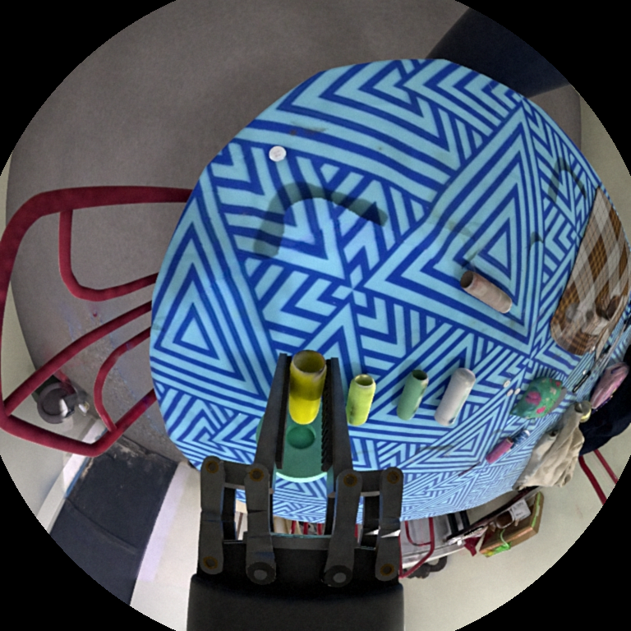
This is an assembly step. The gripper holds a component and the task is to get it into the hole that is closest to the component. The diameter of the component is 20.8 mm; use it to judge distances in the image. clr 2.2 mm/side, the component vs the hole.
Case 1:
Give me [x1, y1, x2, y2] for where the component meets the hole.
[230, 350, 370, 490]
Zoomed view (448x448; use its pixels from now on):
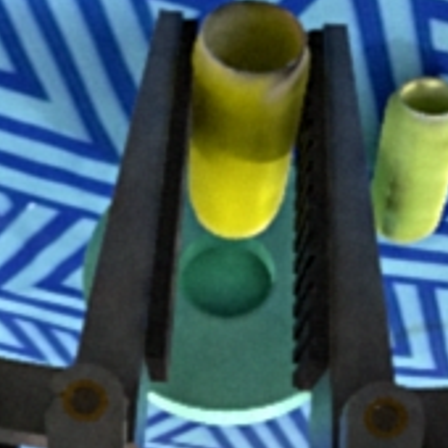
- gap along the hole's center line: 32.3 mm
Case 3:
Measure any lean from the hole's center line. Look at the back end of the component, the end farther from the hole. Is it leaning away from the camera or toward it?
Away
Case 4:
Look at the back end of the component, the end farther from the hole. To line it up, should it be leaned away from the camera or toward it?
Toward it
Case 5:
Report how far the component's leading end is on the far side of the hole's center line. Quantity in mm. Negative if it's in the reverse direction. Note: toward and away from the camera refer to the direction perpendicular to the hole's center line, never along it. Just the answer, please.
+5.5
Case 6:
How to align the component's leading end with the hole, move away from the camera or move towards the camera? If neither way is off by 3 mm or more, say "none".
towards
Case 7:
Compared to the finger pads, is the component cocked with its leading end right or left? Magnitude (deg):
0 deg
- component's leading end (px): x=234, y=203
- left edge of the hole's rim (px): x=177, y=273
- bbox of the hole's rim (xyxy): [177, 230, 274, 317]
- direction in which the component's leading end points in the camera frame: [-0.10, 0.80, 0.59]
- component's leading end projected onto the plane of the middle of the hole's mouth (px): x=234, y=254
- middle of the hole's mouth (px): x=226, y=273
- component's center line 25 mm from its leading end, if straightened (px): x=234, y=150
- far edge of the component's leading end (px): x=233, y=170
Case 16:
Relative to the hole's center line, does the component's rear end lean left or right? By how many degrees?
4 deg right
